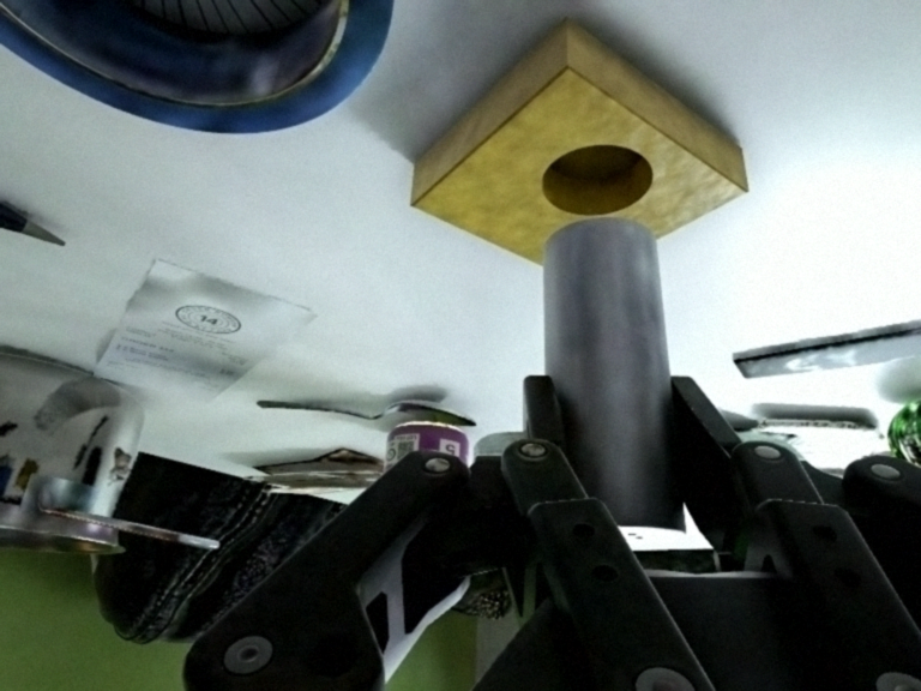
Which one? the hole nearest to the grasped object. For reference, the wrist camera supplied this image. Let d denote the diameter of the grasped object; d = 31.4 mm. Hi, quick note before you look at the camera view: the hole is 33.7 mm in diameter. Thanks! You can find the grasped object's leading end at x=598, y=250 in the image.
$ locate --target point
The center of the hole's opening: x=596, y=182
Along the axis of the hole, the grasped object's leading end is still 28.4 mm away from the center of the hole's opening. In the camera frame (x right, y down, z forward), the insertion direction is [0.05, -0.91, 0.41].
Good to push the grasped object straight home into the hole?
Not yet. Move the grasped object 6.2 mm away from the camera. Then guide it straight in.
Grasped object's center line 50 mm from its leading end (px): x=608, y=420
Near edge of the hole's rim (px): x=594, y=145
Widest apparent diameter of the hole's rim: 112 px
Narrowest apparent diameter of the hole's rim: 69 px
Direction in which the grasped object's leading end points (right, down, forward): [0.04, -0.91, 0.41]
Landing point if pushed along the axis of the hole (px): x=595, y=169
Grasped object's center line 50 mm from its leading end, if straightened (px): x=606, y=419
